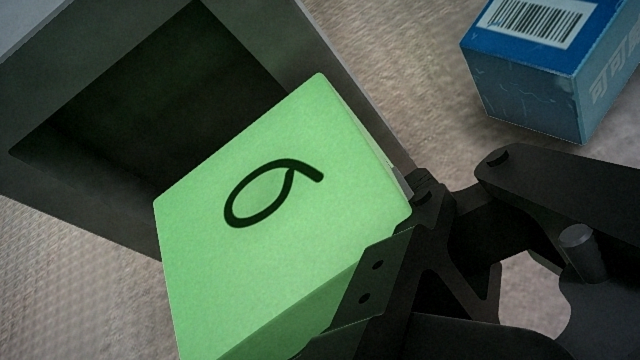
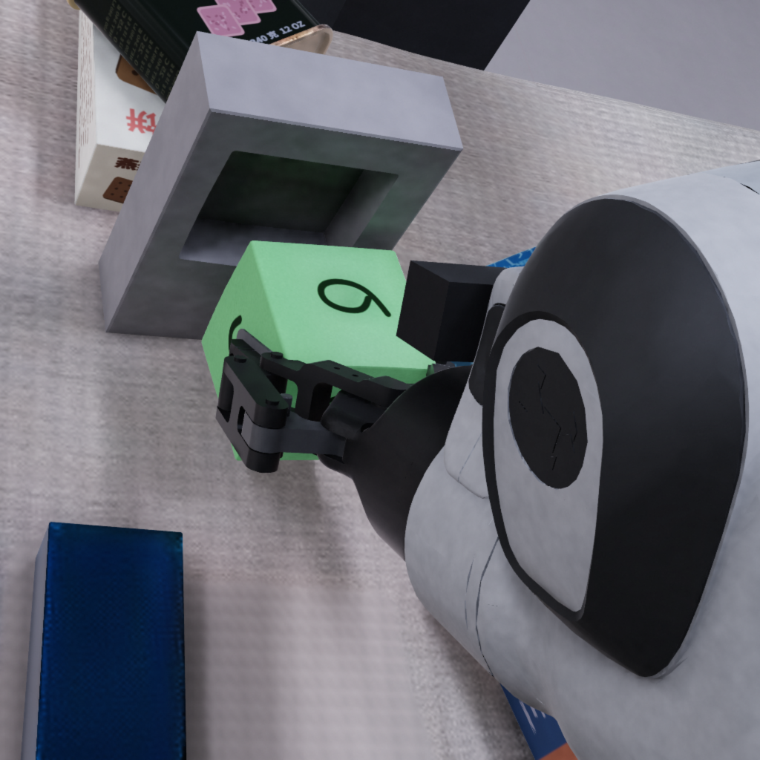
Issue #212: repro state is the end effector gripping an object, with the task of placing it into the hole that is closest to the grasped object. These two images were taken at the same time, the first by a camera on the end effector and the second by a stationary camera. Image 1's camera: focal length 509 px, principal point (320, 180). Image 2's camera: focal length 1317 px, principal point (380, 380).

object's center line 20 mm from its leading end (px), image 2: (306, 329)
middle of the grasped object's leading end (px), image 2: (295, 295)
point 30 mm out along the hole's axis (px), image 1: (201, 208)
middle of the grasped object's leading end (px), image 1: (289, 188)
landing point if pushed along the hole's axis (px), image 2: (290, 270)

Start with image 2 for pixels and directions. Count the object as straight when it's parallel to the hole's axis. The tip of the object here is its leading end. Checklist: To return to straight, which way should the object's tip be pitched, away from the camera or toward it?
The tip should be pitched 4° toward the camera.
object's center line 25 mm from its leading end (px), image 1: (310, 237)
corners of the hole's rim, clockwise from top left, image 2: (230, 149), (400, 174), (333, 276), (175, 260)

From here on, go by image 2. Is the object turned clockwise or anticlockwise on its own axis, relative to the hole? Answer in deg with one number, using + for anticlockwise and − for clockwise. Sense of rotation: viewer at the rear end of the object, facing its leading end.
-1

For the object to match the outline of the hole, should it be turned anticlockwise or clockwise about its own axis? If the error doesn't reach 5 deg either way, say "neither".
neither
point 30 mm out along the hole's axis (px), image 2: (296, 274)
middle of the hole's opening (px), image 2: (285, 218)
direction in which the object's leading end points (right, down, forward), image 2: [-0.27, -0.79, 0.55]
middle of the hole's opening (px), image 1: (183, 142)
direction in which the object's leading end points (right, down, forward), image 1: [-0.33, -0.64, 0.70]
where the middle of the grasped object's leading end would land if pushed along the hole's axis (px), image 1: (278, 162)

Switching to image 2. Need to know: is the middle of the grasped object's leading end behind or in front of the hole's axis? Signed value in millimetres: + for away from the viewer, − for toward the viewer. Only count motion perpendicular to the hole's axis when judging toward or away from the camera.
39.4

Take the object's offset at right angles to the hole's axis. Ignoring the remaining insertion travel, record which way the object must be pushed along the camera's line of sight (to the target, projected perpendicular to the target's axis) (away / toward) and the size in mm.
Toward, 39.4 mm

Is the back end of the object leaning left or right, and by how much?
Right, 5°

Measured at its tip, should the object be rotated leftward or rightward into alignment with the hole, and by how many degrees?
Rightward, 5°

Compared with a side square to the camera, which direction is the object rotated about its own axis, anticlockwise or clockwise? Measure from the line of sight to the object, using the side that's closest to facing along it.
clockwise

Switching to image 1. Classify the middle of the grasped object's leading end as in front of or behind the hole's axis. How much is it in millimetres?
26.0 mm behind

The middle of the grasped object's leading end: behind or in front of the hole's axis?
behind
